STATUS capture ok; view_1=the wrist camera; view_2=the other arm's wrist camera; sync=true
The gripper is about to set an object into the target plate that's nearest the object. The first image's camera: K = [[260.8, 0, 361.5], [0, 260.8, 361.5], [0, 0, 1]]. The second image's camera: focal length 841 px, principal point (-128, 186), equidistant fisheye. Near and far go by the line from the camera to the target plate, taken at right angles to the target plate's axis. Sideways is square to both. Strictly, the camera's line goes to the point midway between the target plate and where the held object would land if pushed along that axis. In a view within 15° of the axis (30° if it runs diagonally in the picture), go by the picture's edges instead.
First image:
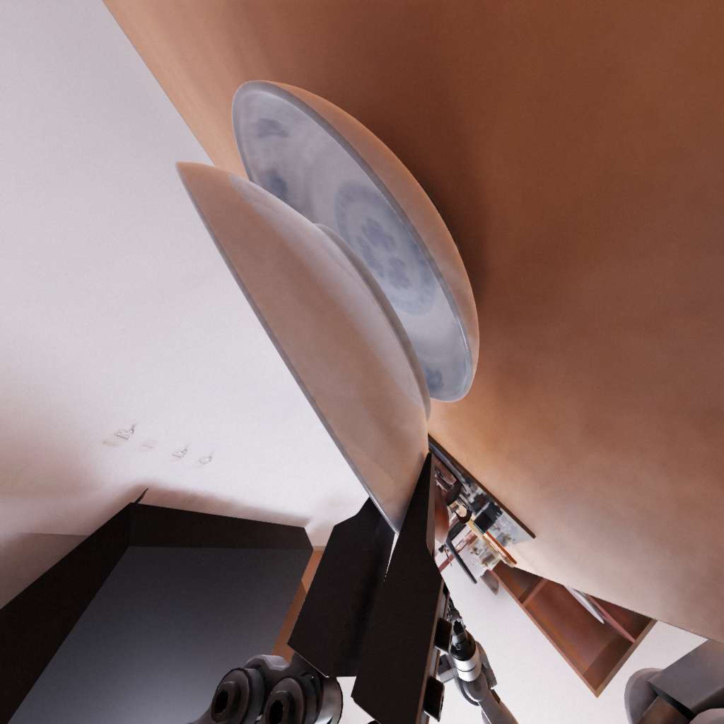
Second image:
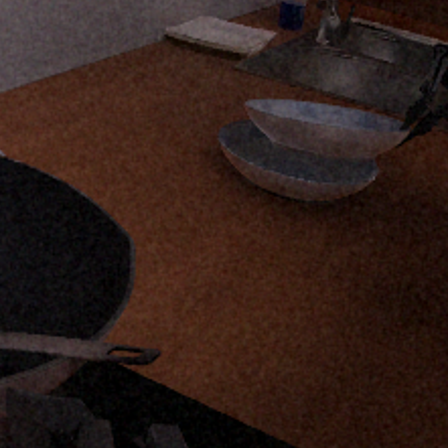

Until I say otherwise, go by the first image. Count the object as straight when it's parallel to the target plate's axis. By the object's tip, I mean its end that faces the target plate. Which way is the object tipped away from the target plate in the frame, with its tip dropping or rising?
dropping
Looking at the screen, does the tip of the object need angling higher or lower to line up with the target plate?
Higher
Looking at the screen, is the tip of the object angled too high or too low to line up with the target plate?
Too low
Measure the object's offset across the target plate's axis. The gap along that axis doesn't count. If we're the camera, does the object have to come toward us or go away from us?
away from us
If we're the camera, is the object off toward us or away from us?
toward us
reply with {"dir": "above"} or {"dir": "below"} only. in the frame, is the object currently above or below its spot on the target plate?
{"dir": "below"}
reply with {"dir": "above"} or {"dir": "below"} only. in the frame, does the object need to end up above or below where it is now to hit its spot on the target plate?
{"dir": "above"}
